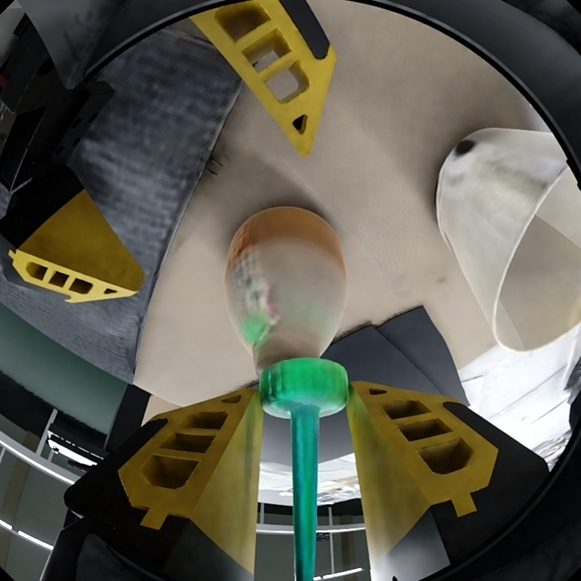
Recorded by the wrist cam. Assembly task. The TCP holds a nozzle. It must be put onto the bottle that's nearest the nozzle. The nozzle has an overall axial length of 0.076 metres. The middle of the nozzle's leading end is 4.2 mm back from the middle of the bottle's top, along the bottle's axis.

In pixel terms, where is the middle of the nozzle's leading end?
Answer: [303, 376]

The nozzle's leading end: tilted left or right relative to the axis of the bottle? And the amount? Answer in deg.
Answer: Left, 1°

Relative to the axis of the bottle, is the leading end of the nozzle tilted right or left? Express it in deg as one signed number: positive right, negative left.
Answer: -1

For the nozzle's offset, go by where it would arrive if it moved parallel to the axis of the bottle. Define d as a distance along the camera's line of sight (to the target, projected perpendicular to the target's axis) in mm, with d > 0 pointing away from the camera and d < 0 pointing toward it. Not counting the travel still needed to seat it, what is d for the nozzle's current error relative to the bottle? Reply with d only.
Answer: -2

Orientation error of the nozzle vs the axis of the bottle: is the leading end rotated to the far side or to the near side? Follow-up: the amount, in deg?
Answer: Near side, 10°

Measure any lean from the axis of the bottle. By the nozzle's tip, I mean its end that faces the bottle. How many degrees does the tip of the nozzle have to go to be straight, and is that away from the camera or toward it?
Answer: 10°, away from the camera

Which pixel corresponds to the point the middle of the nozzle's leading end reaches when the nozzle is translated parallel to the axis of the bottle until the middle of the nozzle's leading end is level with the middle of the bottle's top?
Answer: [302, 367]

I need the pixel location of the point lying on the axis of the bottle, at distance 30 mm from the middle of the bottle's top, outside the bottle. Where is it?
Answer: [286, 444]

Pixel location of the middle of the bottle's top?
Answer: [286, 371]

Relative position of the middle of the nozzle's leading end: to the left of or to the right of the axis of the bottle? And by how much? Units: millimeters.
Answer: Right, 6 mm

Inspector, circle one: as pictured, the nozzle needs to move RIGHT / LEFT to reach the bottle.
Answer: Left

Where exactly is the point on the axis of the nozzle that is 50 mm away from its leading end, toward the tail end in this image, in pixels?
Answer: [309, 515]

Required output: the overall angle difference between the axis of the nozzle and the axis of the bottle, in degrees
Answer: 10°
